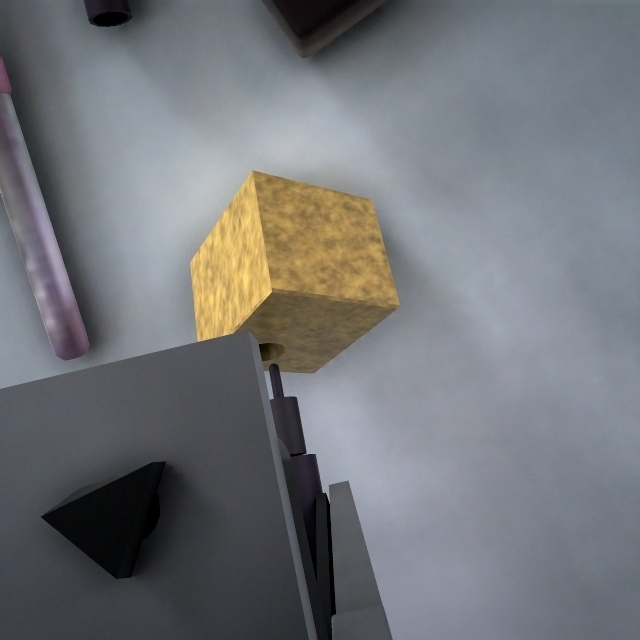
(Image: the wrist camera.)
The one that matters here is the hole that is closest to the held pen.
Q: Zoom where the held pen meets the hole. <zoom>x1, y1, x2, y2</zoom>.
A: <zoom>150, 300, 340, 490</zoom>
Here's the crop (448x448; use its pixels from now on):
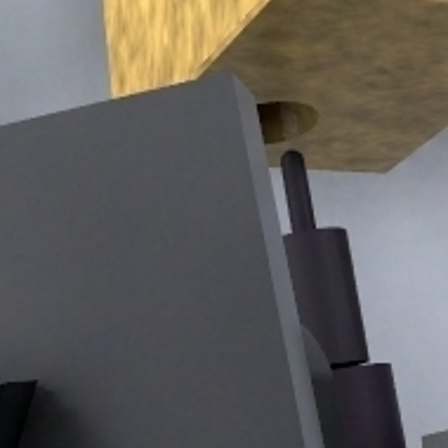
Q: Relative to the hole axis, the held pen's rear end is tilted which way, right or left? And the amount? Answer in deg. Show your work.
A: Leading end at (290,150)
10 mm back along its center line: (308,256)
If it were straight, that would be at (306,253)
The difference has a component of 2.0 px right
At about 11.2 px/mm, that's 2.0 / 11.2 = 0.2 mm
Its rear end leans asin(0.2 / 10) = 1° that way, so its leading end points left
Answer: Right, 1 degree
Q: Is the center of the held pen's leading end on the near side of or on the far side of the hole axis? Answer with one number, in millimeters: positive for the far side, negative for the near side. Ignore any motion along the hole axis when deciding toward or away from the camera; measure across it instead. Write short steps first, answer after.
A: Leading end at (290,150), hole at (267,124)
Gap along the axis ≈ 2.9 mm
Pushed straight in, it lands at (286,121)
Its miss has a component of 0.2 px to the far side
Scale that way ≈ 4.23 px/mm
Offset = 0.2 / 4.23 = 0.0 mm
Answer: 0.0
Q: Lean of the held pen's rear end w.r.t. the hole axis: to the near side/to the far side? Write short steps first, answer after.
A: If it were straight, the held pen would be seen about 68° from end-on
It's seen about 77° from end-on
Its rear end leans 77 - 68 = 9° to the far side, so its leading end points to the near side
Answer: Far side
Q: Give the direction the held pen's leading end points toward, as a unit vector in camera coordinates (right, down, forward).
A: [-0.19, -0.94, 0.28]
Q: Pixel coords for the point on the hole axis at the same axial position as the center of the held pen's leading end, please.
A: (271,152)
